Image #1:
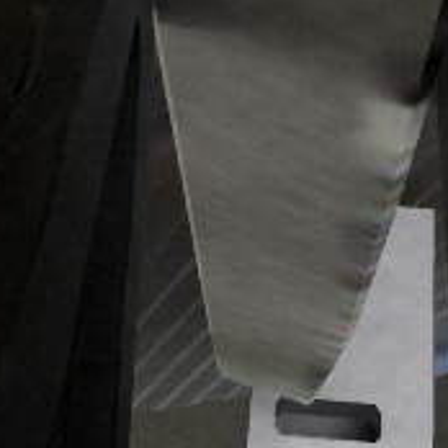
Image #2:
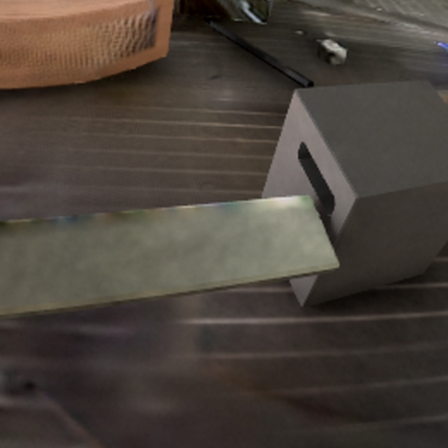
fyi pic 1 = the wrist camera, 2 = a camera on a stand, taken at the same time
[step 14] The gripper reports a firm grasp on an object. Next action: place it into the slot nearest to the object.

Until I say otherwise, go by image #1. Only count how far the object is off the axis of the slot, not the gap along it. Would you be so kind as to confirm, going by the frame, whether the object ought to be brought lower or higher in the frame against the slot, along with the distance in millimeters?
Lower, 7.0 mm
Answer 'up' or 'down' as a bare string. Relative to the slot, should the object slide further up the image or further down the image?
down
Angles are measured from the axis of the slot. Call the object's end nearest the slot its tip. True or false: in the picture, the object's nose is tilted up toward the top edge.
True
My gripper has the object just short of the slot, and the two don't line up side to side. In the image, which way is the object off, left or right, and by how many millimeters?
Left, 12.6 mm
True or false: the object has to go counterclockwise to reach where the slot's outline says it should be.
True.
